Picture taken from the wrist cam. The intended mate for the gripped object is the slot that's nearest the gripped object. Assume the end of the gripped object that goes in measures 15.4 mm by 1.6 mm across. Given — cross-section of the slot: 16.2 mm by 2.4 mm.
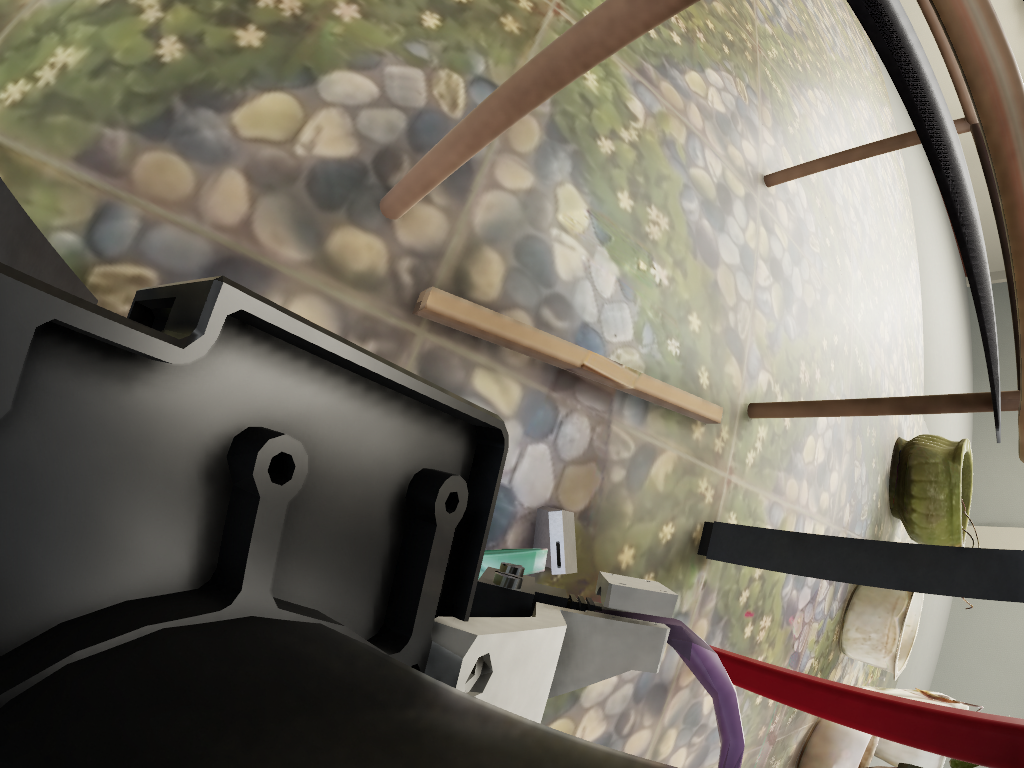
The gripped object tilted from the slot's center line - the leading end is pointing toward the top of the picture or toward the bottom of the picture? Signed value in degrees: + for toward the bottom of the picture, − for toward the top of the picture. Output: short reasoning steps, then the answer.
Leading end at [545, 559]
50 mm back along its center line: [508, 562]
If it were straight, that would be at [514, 561]
The difference has a component of 1.6 px toward the bottom of the picture
At about 1.8 px/mm, that's 1.6 / 1.8 = 0.9 mm
Its back end leans asin(0.9 / 50) = 1° that way, so its leading end points toward the top of the picture
So: -1
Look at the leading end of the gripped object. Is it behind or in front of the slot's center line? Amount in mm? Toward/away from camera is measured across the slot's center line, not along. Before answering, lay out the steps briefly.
Leading end at [545, 559], slot at [558, 554]
Gap along the axis ≈ 30.1 mm
Pushed straight in, it lands at [559, 559]
Its miss has a component of 0.9 px toward the viewer
Scale that way ≈ 1.39 px/mm
Offset = 0.9 / 1.39 = 0.6 mm
So: 0.6 mm in front
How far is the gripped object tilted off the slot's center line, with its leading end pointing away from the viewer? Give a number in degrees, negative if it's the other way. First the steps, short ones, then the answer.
Leading end at [545, 559]
50 mm back along its center line: [508, 562]
If it were straight, that would be at [514, 561]
The difference has a component of 6.1 px away from the viewer
At about 1.69 px/mm, that's 6.1 / 1.69 = 3.6 mm
Its back end leans asin(3.6 / 50) = 4° that way, so its leading end points toward the viewer
So: -4
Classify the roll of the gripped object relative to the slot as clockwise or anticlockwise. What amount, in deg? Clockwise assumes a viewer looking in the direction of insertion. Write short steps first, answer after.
Across its leading end, its midline runs from [543, 571] to [547, 548]
Matched to the slot, that would run from [545, 571] to [544, 548]
So it's rolled about 14° clockwise
So: 14 degrees clockwise
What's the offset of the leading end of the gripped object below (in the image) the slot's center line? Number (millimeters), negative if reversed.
3.1
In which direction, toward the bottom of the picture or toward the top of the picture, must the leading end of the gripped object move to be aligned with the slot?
Up
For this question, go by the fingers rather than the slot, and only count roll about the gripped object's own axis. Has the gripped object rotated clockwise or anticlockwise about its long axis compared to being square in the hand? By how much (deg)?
3 degrees anticlockwise
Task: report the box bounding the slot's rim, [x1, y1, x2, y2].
[556, 543, 560, 566]
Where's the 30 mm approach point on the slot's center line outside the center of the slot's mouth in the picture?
[544, 555]
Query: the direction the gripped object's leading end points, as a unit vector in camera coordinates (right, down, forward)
[0.45, 0.27, 0.85]
